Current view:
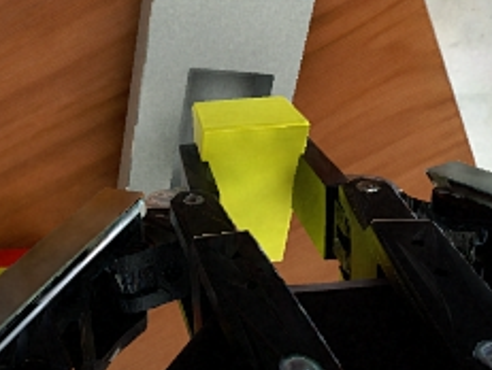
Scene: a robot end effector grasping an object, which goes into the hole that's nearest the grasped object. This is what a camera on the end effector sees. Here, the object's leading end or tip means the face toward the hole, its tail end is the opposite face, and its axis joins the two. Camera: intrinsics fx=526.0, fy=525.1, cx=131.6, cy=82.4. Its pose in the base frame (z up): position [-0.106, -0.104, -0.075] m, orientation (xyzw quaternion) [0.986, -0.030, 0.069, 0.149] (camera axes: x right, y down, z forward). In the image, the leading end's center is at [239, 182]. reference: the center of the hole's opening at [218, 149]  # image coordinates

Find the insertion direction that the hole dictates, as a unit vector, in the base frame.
[0.00, 0.00, -1.00]
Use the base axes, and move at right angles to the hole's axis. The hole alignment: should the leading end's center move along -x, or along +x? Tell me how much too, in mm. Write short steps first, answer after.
Move right ≈ 0.4 mm, along [1.00, -0.04, 0.00]
Move down in the image ≈ -0.4 mm, along [-0.04, -1.00, 0.00]
x: 0.4 × 1.0 + -0.4 × -0.04 = 0.4 mm
So: 0.4 mm +x
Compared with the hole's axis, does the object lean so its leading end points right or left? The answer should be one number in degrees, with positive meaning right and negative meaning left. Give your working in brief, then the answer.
Leading end at [239, 182]
20 mm back along its center line: [252, 211]
If it were straight, that would be at [262, 213]
The difference has a component of 9.4 px left
At about 3.2 px/mm, that's 9.4 / 3.2 = 2.9 mm
Its tail end leans asin(2.9 / 20) = 8° that way, so its leading end points right
So: 8
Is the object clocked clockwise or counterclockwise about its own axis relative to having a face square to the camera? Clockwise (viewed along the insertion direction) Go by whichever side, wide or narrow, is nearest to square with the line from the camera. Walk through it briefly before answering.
Across its leading end, its midline runs from [195, 185] to [283, 179]
Square to the camera, that would run from [199, 198] to [281, 165]
So it's rolled about 20° clockwise
So: clockwise
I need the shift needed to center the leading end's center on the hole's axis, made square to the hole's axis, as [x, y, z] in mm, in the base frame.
[0.4, 0.4, 0.0]
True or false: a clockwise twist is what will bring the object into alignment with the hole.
True
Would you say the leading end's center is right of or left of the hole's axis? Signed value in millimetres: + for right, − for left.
-0.4
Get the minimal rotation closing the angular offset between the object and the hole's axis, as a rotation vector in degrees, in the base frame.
[2, 8, 0]
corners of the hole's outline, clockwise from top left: [189, 67], [274, 74], [243, 223], [164, 221]
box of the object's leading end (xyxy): [192, 94, 283, 262]
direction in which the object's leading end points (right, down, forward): [0.00, -0.26, 0.96]
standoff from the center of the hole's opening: 25.6 mm
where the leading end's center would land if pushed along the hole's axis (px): [217, 150]
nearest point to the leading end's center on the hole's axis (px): [241, 181]
